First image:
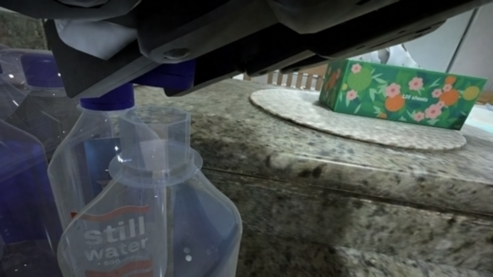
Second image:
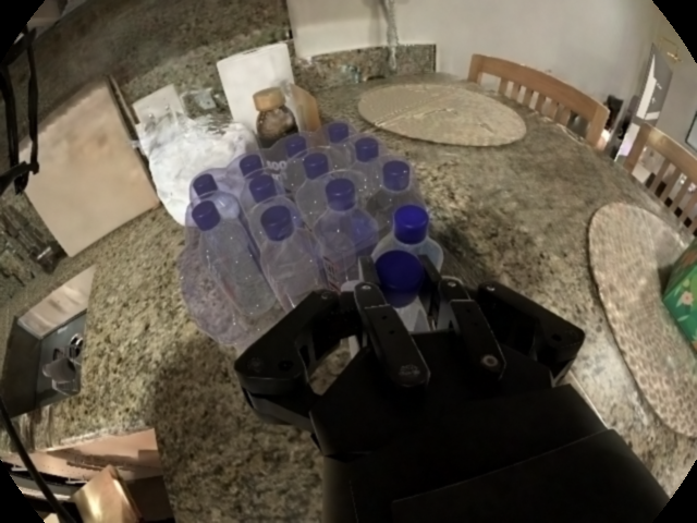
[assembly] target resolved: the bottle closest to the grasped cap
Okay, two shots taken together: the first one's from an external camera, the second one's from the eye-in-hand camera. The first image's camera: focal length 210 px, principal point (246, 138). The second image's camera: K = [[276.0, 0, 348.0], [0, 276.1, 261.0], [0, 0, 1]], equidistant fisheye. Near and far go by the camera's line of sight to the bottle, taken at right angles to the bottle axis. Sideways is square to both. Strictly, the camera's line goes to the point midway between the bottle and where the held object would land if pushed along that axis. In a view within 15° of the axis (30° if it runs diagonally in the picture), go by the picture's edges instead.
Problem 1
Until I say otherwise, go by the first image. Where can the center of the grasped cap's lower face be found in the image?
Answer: (149, 80)

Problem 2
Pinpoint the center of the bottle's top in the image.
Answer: (157, 114)

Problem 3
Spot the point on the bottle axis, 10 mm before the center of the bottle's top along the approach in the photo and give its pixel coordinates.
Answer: (156, 85)

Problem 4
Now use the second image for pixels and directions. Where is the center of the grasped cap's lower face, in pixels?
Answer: (394, 287)

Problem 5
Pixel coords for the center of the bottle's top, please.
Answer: (392, 303)

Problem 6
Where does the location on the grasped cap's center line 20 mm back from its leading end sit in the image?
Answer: (399, 267)

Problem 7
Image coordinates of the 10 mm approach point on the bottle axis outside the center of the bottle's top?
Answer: (393, 295)

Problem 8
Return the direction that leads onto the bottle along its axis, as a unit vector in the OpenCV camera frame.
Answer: [0.09, 0.62, 0.78]

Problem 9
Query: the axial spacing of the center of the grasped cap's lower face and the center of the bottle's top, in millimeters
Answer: 11 mm

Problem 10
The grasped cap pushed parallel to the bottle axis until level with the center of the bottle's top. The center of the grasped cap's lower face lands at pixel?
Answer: (394, 296)

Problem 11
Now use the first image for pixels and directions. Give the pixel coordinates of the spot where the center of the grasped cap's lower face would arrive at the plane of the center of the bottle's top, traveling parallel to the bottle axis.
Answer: (151, 110)

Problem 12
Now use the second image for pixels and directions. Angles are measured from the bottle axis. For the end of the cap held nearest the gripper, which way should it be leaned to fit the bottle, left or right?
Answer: left

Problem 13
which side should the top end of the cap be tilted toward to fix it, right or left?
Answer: left

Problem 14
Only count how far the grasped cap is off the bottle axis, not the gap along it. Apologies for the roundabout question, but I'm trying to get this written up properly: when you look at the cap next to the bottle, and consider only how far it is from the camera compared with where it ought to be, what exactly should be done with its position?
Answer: Move it closer to the camera

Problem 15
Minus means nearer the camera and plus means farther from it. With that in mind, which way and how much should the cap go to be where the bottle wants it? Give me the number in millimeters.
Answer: -5 mm

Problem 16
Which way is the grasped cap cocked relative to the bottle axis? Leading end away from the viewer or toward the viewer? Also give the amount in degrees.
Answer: away, 0.4°
